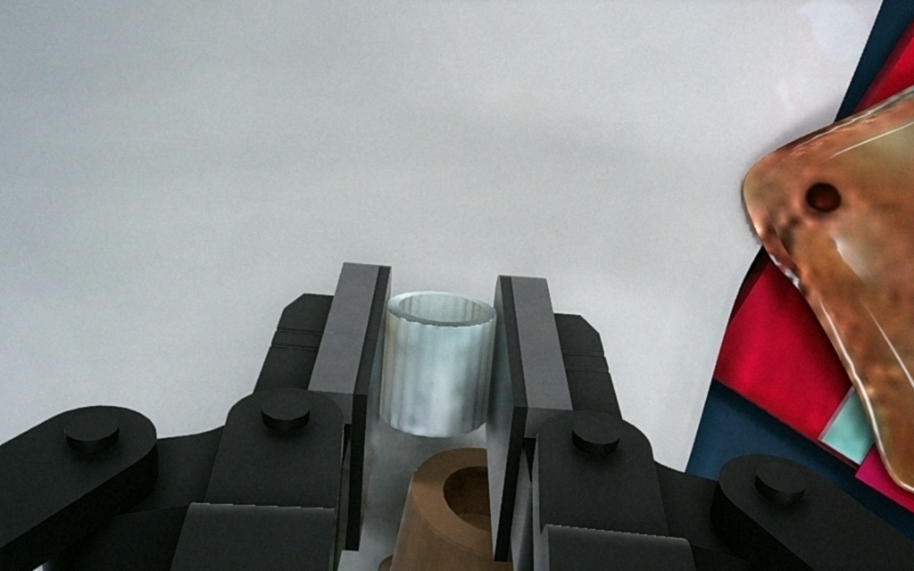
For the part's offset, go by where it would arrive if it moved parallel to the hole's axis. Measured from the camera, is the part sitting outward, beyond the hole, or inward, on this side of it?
Inward
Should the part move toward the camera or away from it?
away
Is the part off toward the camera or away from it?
toward
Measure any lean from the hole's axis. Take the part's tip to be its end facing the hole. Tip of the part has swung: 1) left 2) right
2
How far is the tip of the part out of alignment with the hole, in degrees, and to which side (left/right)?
8 degrees, right
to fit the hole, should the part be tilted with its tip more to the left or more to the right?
left
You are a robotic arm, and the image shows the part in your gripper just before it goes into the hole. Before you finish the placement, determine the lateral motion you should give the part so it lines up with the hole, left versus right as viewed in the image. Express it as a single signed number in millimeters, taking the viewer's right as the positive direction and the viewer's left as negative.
+12.1 mm
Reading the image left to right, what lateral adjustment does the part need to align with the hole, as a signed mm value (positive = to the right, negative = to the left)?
+12.1 mm
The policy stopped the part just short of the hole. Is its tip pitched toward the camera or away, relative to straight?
Its tip is pitched toward the camera.
